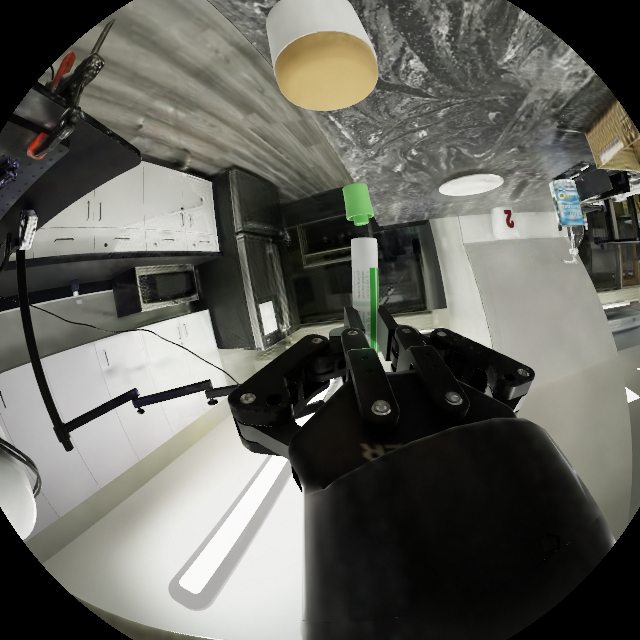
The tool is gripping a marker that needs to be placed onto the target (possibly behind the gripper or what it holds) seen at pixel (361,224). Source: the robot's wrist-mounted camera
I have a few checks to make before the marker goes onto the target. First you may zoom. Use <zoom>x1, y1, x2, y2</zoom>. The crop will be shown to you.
<zoom>320, 210, 420, 310</zoom>
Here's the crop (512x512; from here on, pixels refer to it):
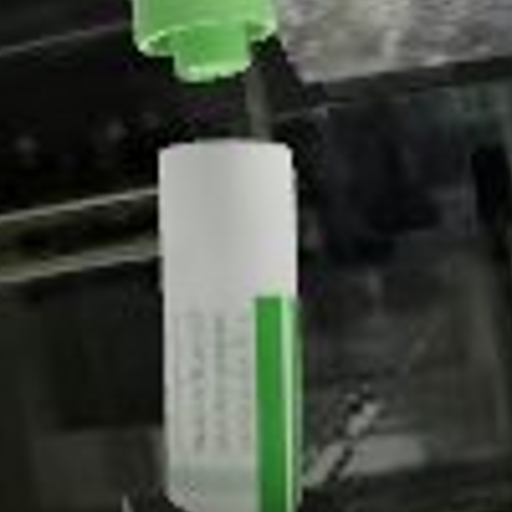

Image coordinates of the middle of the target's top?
[214, 72]

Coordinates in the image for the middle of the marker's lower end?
[224, 149]

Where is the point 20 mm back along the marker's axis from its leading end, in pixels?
[230, 305]

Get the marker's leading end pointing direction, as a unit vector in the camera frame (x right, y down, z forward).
[-0.04, -0.99, -0.17]

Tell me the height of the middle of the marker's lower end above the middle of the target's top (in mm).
11.1

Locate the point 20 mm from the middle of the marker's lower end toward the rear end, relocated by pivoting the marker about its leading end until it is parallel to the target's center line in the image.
[250, 303]

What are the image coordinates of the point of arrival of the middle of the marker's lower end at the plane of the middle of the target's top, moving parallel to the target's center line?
[209, 65]

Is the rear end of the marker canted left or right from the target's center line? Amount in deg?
7 deg left

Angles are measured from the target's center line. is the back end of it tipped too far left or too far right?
left

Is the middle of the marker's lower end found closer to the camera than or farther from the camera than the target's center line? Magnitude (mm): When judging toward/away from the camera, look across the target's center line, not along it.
Unclear from this view: probably between 14.0 mm closer and 2.0 mm farther. I'd look again from closer, or from another side.
